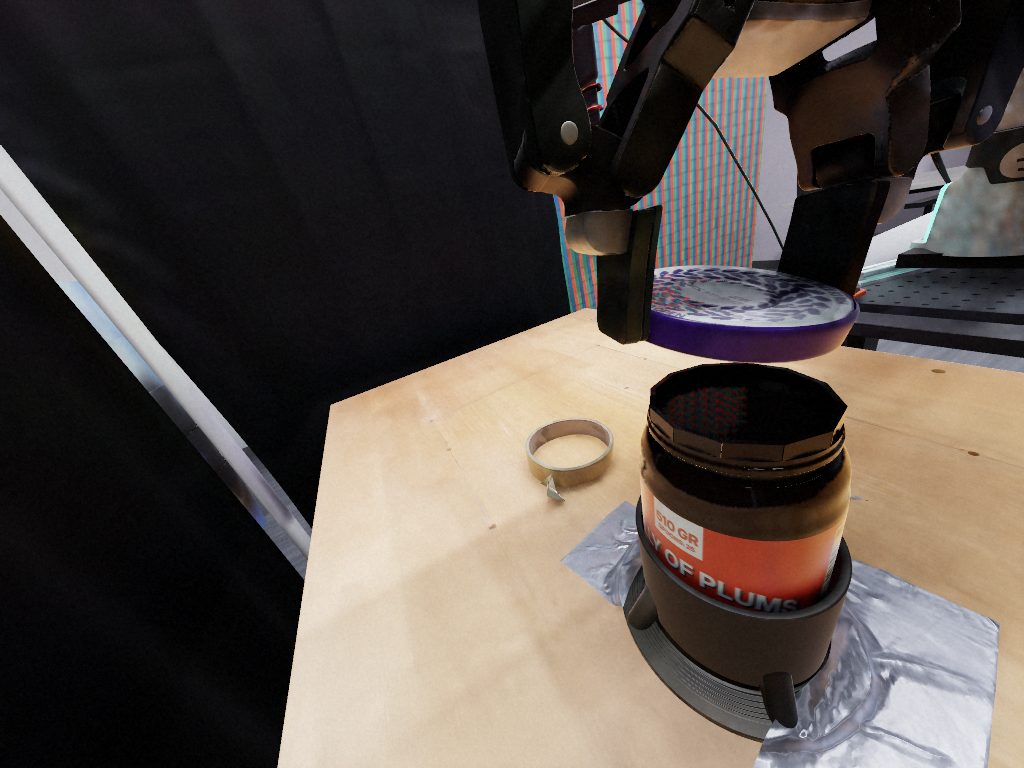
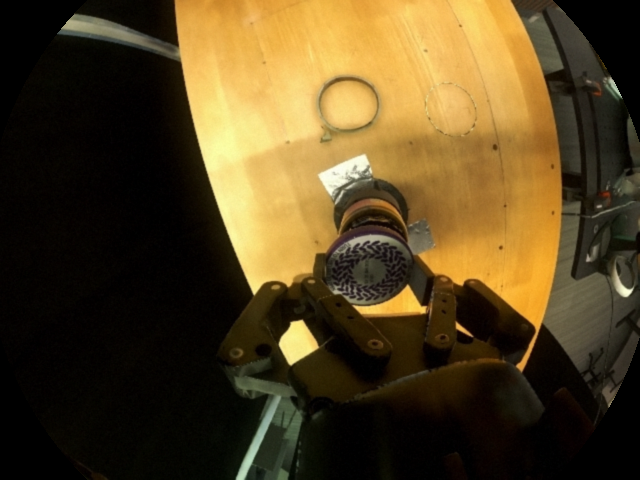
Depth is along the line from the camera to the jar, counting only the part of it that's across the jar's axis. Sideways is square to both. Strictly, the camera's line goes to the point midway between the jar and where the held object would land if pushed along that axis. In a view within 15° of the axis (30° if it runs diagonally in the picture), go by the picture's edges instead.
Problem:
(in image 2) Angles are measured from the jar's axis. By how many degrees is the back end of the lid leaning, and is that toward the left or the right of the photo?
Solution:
7°, toward the right.
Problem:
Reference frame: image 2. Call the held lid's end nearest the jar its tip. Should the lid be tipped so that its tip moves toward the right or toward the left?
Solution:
Its tip should move toward the right.
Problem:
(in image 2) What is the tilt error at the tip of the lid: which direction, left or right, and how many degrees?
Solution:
Left, 7°
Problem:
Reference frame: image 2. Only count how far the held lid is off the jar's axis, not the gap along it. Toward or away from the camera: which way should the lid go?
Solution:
Away from the camera
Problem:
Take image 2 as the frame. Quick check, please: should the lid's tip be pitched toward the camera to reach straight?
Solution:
No
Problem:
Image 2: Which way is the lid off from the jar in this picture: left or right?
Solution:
left
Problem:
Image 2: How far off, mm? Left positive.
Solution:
5.7 mm
